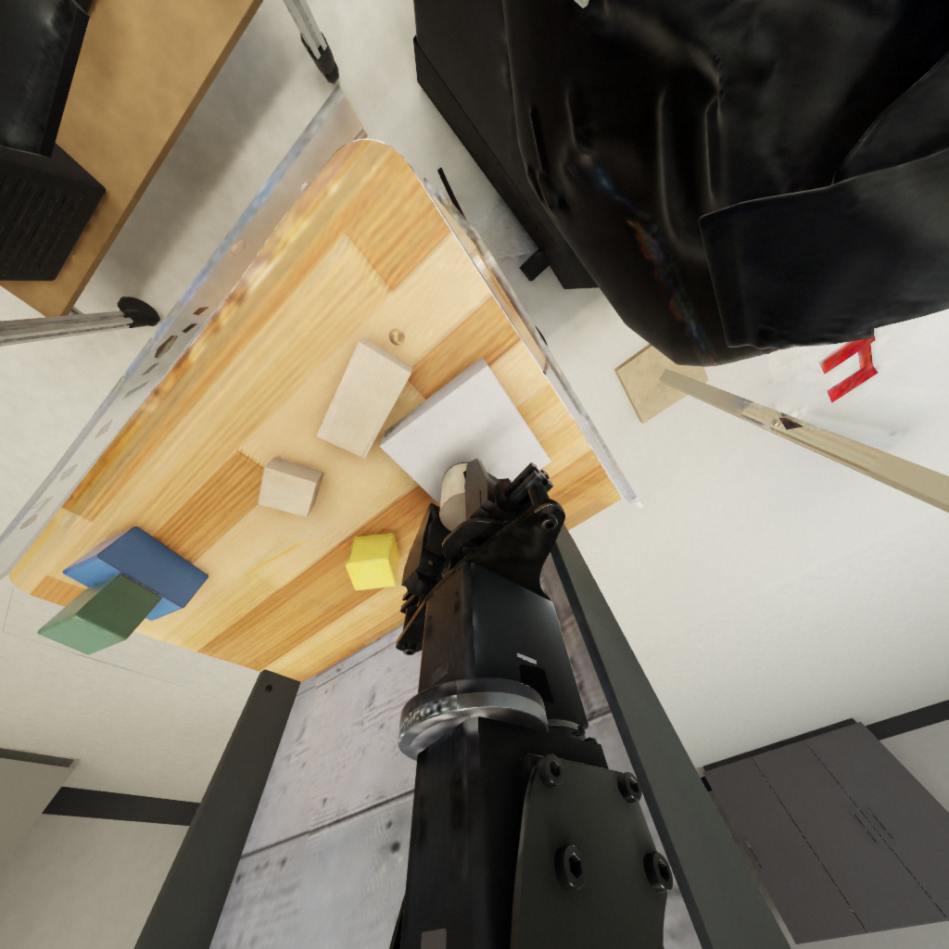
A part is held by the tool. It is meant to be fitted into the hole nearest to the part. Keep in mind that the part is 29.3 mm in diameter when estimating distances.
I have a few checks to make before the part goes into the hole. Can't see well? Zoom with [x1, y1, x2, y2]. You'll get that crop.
[430, 420, 530, 520]
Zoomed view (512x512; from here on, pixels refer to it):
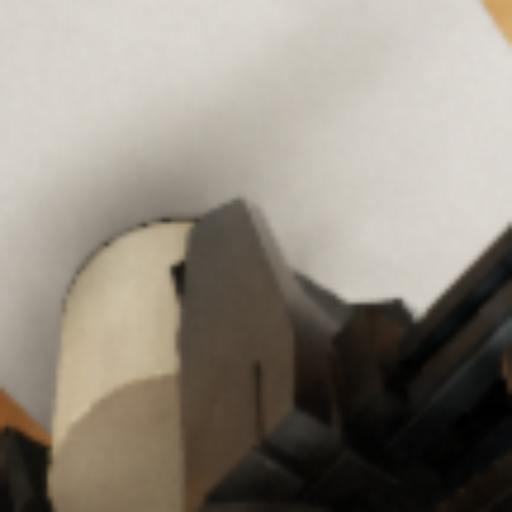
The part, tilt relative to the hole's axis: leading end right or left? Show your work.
Leading end at (185, 326)
10 mm back along its center line: (187, 374)
If it were straight, that would be at (192, 374)
The difference has a component of 5.3 px left
At about 8.74 px/mm, that's 5.3 / 8.74 = 0.6 mm
Its back end leans asin(0.6 / 10) = 3° that way, so its leading end points right
So: Right
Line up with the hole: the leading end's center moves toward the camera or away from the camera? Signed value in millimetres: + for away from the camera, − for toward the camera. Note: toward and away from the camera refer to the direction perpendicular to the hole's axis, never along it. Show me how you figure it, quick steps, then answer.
Leading end at (185, 326), hole at (182, 322)
Gap along the axis ≈ 5.6 mm
Pushed straight in, it lands at (182, 301)
Its miss has a component of 21.0 px toward the camera
Scale that way ≈ 6.76 px/mm
Offset = 21.0 / 6.76 = 3.1 mm
So: 3.1
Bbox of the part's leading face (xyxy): [64, 220, 307, 424]
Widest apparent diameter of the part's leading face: 244 px
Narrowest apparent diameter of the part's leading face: 203 px
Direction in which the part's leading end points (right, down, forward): [-0.04, -0.52, 0.85]
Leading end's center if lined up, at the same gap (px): (186, 347)
